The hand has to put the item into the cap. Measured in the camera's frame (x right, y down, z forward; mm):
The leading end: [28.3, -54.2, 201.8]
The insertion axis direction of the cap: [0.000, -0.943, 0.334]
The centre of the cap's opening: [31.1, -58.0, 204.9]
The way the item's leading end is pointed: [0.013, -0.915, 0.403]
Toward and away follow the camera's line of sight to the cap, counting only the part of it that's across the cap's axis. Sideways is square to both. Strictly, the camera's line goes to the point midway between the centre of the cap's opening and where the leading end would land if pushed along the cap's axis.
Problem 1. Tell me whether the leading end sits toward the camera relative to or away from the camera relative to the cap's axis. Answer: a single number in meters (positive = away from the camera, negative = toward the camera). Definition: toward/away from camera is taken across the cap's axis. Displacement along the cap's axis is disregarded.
-0.0020
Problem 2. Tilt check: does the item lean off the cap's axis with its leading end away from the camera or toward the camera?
Away
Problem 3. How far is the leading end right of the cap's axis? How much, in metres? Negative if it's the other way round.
-0.0024
